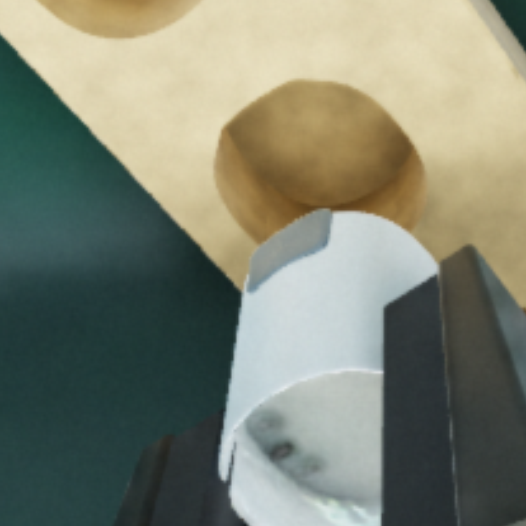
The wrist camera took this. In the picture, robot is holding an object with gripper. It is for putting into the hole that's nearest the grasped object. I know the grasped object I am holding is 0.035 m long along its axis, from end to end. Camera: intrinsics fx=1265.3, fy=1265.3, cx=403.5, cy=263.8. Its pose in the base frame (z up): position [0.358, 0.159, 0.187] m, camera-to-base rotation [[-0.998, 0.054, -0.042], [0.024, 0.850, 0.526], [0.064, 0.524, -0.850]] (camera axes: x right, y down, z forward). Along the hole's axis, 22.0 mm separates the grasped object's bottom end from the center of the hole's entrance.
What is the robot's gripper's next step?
Shift the object 0.0036 m to the left and 0.0069 m nearer to the camera. Then slide it straight in.

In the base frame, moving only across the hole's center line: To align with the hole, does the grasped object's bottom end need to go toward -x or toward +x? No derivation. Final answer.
+x

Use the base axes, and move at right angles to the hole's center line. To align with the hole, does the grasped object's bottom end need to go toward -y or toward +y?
-y

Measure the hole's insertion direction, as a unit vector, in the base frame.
[0.00, 0.00, -1.00]

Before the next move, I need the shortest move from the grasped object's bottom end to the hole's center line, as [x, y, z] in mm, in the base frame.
[3.5, -7.0, 0.0]

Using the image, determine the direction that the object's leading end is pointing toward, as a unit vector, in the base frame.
[-0.02, 0.01, -1.00]

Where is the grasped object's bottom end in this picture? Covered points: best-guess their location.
[351, 302]

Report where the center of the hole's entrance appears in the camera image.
[320, 179]

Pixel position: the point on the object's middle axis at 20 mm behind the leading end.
[352, 393]

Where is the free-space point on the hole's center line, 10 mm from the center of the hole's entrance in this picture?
[321, 213]

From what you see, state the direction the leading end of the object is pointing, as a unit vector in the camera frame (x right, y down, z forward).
[-0.05, -0.52, 0.86]

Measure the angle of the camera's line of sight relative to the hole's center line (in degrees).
28

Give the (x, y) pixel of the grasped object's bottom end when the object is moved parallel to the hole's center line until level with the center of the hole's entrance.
[347, 220]

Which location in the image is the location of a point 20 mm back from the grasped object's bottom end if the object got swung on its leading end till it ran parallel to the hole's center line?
[355, 394]

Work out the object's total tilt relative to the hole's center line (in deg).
1
